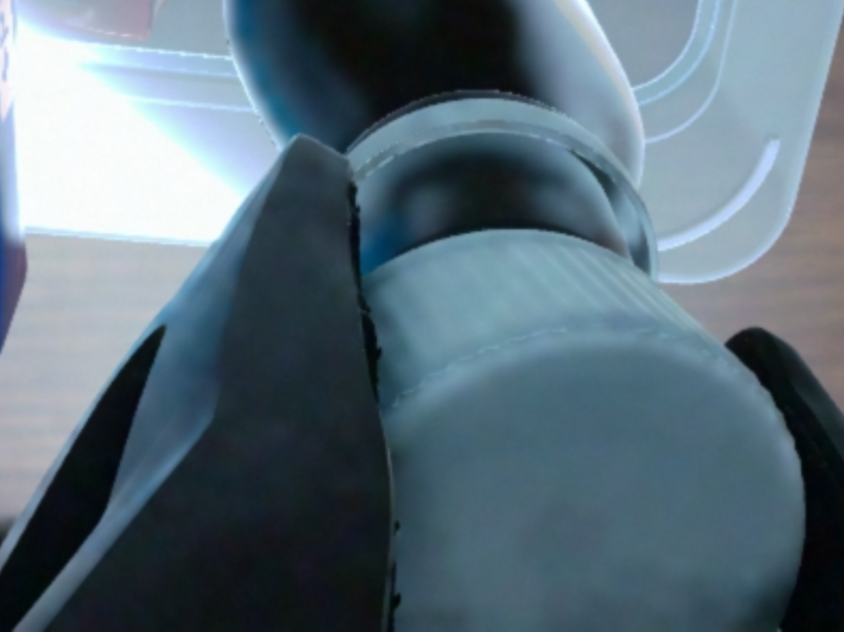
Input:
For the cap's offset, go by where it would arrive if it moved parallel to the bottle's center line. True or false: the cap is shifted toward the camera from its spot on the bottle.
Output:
True

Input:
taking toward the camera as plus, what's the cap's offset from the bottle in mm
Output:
+7 mm

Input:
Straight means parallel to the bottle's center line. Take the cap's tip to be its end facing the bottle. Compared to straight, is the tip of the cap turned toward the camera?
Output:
No

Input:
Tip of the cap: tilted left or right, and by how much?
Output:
Left by 13°

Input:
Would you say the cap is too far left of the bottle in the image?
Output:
Yes
